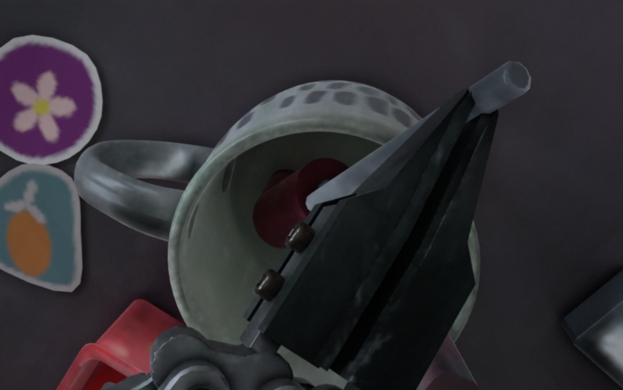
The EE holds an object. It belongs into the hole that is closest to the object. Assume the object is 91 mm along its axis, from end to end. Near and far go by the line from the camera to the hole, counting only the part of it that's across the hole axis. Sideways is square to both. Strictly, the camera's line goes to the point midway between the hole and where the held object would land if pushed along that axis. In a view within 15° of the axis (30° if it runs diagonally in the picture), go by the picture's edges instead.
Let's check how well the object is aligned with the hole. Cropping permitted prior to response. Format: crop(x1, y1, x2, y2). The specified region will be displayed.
crop(250, 150, 360, 260)
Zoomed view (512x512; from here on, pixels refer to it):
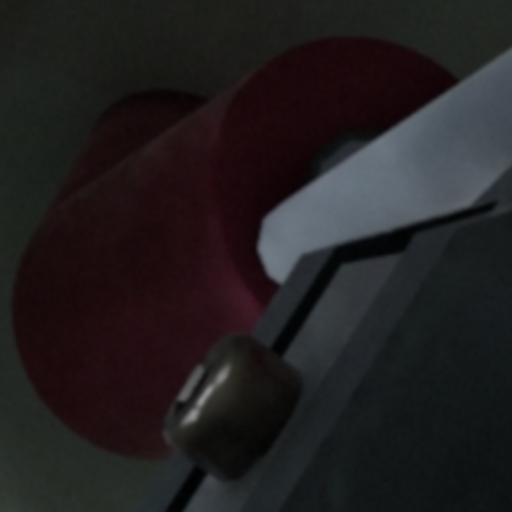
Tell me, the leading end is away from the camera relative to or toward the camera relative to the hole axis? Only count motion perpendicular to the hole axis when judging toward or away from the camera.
toward
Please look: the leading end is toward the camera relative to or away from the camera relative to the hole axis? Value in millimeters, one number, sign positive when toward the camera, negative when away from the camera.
7.5
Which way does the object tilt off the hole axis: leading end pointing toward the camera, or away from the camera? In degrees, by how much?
1° toward
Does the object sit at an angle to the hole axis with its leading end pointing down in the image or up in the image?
down
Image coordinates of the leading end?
(298, 250)
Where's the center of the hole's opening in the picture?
(372, 200)
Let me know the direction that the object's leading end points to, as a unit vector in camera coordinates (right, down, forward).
[-0.40, 0.26, 0.88]
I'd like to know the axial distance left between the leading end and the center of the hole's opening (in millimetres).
1.2
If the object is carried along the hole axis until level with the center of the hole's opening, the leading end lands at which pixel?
(291, 253)
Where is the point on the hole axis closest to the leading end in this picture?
(379, 196)
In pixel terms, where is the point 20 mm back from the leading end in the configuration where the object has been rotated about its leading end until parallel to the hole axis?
(430, 182)
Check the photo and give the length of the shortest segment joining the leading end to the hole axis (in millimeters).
7.5
